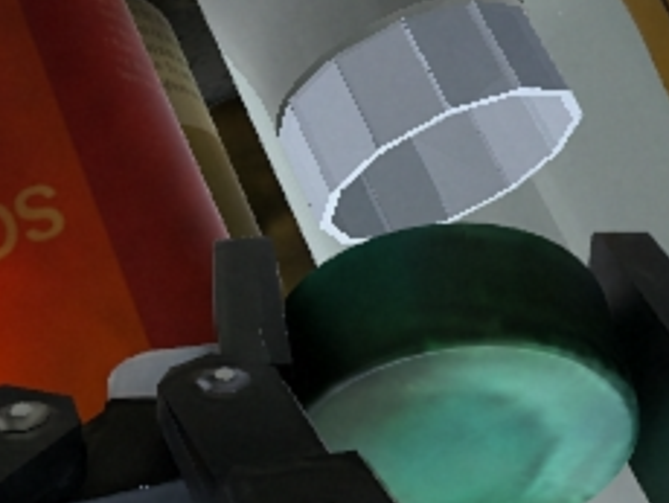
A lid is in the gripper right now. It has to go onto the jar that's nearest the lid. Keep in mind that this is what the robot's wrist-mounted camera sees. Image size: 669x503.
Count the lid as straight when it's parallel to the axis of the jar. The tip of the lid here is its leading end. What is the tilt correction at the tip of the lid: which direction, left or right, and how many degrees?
Left, 11°
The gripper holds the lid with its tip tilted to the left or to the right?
The tip is tilted to the right.
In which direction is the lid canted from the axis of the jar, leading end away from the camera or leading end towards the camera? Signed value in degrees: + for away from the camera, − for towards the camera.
25
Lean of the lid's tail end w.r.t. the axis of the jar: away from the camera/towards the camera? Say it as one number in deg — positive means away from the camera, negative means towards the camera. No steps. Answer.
-25
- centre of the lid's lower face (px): (434, 335)
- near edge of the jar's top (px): (430, 119)
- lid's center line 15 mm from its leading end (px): (453, 437)
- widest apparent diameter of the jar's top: 284 px
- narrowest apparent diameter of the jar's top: 101 px
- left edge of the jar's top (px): (324, 232)
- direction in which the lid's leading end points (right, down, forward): [-0.03, -0.67, 0.74]
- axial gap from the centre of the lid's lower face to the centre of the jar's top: 18.9 mm
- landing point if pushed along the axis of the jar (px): (372, 205)
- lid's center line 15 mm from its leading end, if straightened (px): (488, 448)
